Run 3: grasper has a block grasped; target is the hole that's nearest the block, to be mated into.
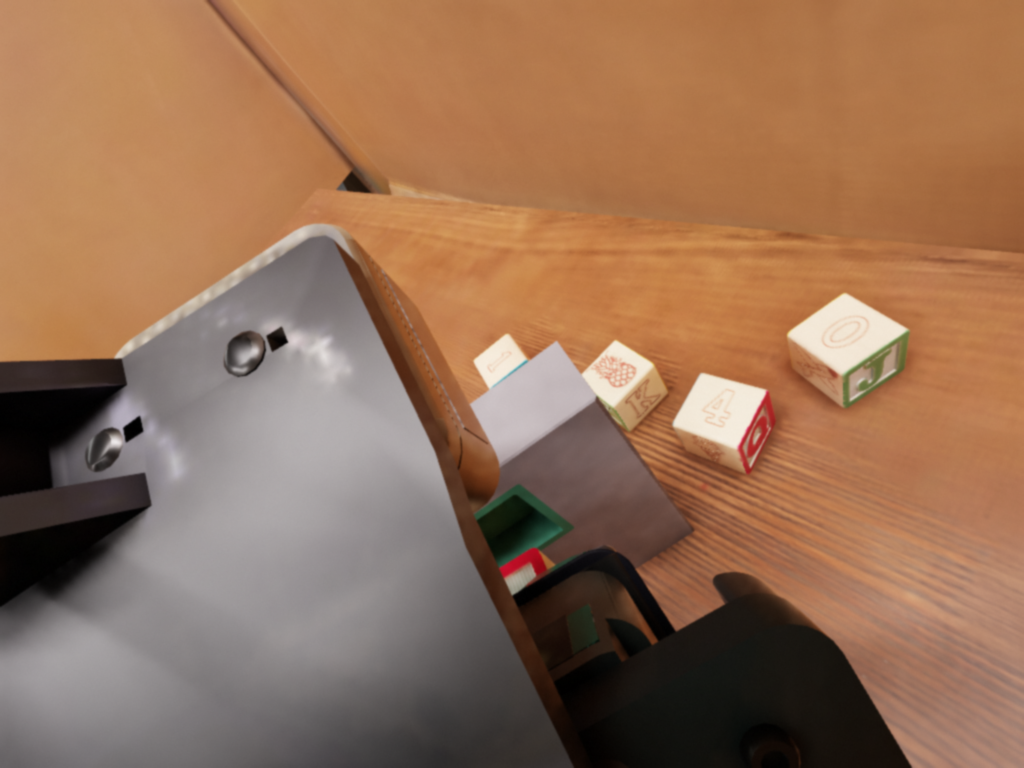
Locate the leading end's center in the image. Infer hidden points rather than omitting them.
(516,585)
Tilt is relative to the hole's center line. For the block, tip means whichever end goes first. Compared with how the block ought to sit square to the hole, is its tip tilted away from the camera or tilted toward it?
Away from the camera
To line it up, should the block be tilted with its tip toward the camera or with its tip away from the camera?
Tilt it 3° with its tip toward the camera.
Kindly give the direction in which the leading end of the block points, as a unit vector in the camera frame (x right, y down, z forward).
[-0.32, -0.59, 0.74]
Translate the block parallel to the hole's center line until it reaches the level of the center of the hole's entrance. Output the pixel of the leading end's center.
(501,545)
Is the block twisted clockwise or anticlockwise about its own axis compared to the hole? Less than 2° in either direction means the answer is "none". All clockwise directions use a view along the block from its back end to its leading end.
clockwise
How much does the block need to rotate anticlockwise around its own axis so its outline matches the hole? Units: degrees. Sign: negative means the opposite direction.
4
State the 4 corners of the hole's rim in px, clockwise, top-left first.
(426,555), (515,493), (563,529), (486,581)
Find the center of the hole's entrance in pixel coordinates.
(499,541)
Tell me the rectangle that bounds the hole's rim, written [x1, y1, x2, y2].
[426, 493, 563, 581]
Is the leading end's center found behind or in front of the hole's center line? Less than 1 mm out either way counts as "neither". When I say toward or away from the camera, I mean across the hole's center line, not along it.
behind
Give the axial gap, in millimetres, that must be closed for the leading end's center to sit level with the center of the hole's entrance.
15.2 mm
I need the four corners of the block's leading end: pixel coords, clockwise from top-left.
(453,595), (535,544), (572,577), (500,622)
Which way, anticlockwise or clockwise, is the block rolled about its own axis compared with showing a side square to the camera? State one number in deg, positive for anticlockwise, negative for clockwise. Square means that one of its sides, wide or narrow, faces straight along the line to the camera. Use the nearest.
17
